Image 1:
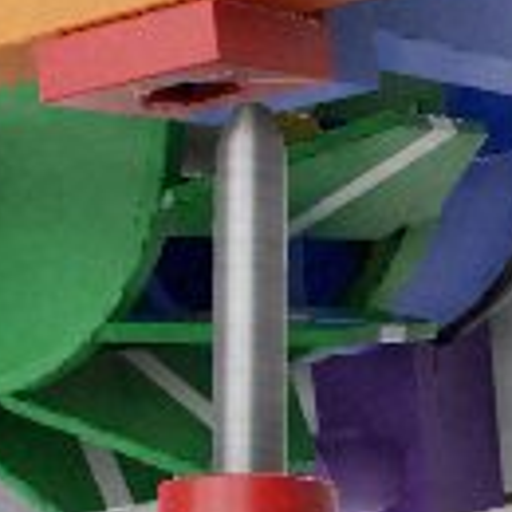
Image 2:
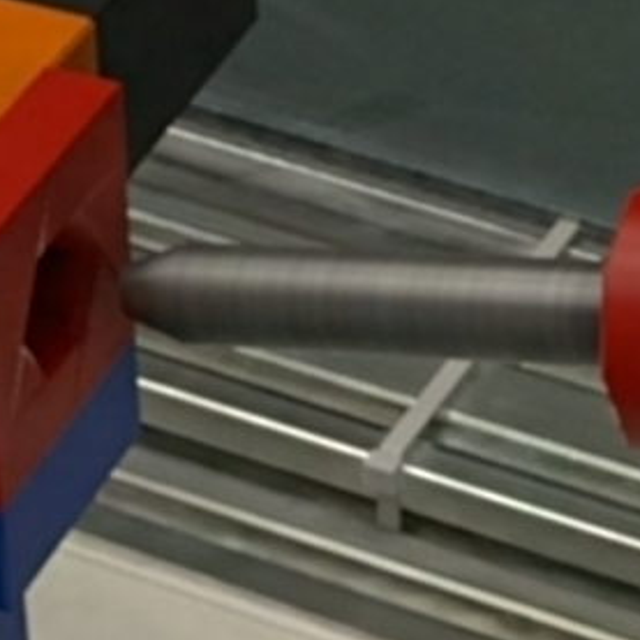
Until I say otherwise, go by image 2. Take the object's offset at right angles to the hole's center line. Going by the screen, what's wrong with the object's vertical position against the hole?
It's high
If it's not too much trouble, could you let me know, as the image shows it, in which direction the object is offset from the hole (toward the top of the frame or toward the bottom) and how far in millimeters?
Toward the top of the frame, 1.3 mm
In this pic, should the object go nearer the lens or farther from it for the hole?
Nearer
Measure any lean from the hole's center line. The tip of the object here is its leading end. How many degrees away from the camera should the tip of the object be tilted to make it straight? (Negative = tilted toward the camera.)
-9°
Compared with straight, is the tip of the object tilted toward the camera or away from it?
The tip is tilted 9° away from the camera.
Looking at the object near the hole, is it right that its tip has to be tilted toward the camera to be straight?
Yes
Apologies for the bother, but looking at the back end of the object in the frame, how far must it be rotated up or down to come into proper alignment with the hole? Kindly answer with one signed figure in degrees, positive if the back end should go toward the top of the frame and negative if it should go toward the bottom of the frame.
-10°
